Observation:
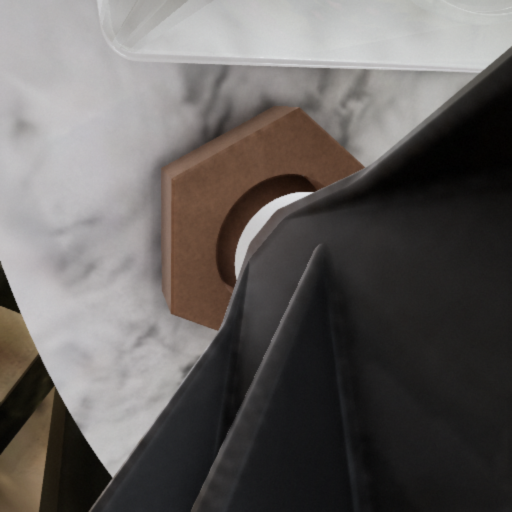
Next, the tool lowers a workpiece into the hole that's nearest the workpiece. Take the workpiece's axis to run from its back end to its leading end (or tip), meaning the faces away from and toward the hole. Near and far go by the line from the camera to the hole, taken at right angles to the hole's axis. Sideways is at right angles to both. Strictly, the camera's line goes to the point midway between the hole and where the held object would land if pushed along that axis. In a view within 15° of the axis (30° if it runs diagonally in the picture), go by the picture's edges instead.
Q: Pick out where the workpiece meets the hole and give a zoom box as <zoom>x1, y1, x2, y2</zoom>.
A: <zoom>150, 120, 380, 350</zoom>
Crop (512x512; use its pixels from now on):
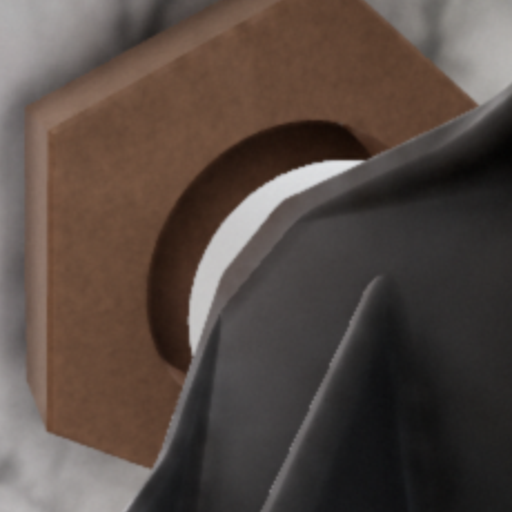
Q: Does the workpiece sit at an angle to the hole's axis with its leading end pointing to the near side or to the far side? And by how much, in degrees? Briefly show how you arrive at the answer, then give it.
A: If it were straight, the workpiece would be seen about 39° from end-on
It's seen about 25° from end-on
Its back end leans 39 - 25 = 14° to the near side, so its leading end points to the far side
So: 14 degrees to the far side
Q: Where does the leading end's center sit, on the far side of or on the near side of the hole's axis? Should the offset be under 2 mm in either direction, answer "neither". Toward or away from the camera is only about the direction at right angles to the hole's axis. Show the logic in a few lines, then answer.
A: Leading end at [333, 310], hole at [295, 277]
Gap along the axis ≈ 11.5 mm
Pushed straight in, it lands at [297, 282]
Its miss has a component of 3.7 px to the far side
Scale that way ≈ 5.17 px/mm
Offset = 3.7 / 5.17 = 0.7 mm
So: neither
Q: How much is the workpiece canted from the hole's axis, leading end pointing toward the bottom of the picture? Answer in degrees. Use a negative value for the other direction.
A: +1
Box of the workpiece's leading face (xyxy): [186, 159, 467, 447]
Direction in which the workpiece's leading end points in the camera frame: [-0.23, -0.23, 0.94]
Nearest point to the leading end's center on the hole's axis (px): [332, 305]
